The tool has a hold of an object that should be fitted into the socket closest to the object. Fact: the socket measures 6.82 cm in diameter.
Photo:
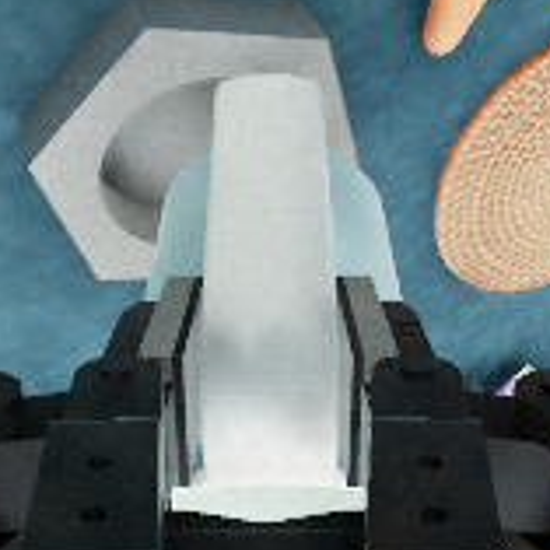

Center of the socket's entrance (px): (205, 169)
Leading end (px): (272, 213)
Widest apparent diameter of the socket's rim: 216 px
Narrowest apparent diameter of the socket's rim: 160 px
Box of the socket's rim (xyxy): [99, 78, 308, 248]
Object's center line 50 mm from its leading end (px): (272, 355)
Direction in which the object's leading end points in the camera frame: [0.01, -0.73, 0.68]
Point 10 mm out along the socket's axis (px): (214, 189)
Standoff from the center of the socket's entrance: 25 mm
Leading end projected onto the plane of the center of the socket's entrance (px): (247, 160)

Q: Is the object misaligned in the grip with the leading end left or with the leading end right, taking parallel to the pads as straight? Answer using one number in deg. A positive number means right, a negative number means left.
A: 0

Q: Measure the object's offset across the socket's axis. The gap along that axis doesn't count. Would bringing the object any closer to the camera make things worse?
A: No

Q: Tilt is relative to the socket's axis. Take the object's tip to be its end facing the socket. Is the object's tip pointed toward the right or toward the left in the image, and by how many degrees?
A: Toward the right, 19°

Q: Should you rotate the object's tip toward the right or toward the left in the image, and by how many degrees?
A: Toward the left, 19°
